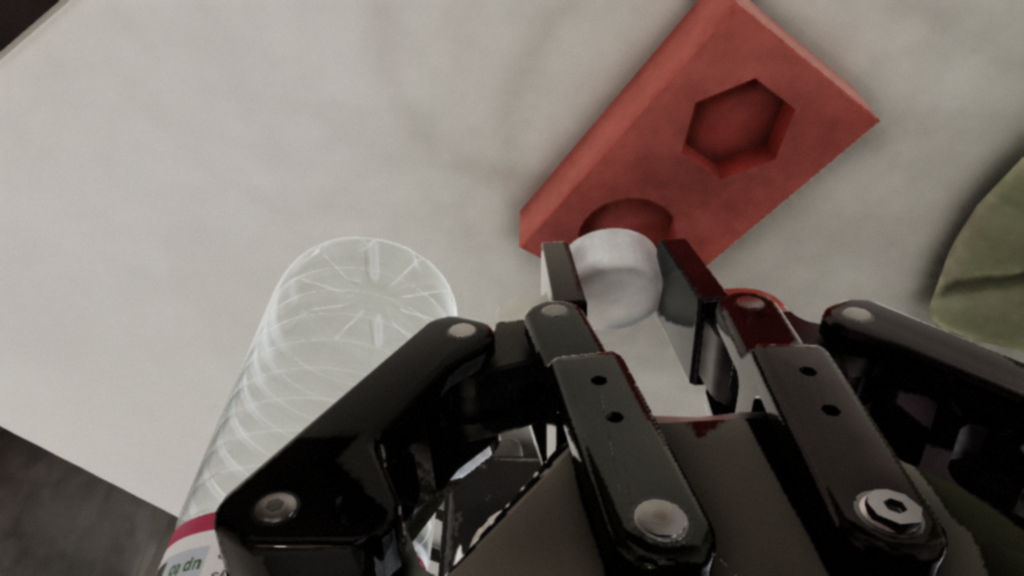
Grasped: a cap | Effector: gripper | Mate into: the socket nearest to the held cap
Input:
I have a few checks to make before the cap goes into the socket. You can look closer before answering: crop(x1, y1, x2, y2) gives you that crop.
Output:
crop(470, 70, 730, 330)
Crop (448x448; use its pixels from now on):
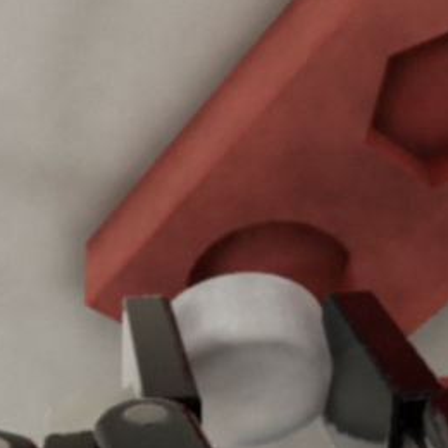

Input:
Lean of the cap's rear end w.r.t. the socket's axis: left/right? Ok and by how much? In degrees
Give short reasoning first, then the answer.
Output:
Leading end at [238, 336]
10 mm back along its center line: [245, 383]
If it were straight, that would be at [243, 379]
The difference has a component of 1.0 px right
At about 6.61 px/mm, that's 1.0 / 6.61 = 0.2 mm
Its rear end leans asin(0.2 / 10) = 1° that way, so its leading end points left
Final answer: Right, 1°

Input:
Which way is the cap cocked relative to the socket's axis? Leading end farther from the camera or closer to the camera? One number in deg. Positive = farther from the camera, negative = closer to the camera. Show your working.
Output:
If it were straight, the cap would be seen about 42° from end-on
It's seen about 46° from end-on
Its rear end leans 46 - 42 = 4° farther from the camera, so its leading end points closer to the camera
Final answer: -4

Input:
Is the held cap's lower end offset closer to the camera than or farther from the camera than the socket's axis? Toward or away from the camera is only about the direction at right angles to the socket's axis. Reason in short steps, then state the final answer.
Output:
Leading end at [238, 336], socket at [270, 289]
Gap along the axis ≈ 15.3 mm
Pushed straight in, it lands at [230, 276]
Its miss has a component of 19.7 px closer to the camera
Scale that way ≈ 4.53 px/mm
Offset = 19.7 / 4.53 = 4.3 mm
Final answer: Closer

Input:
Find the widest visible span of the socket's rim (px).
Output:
172 px

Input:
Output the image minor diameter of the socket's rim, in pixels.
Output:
129 px

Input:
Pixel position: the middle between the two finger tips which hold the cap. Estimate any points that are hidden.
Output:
[242, 350]

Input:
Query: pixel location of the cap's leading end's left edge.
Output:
[153, 349]

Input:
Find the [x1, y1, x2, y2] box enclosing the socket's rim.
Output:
[185, 220, 356, 351]

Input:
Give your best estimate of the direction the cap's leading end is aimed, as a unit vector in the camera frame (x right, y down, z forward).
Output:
[-0.01, -0.74, 0.67]

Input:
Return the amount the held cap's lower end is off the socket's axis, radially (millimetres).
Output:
7.6 mm
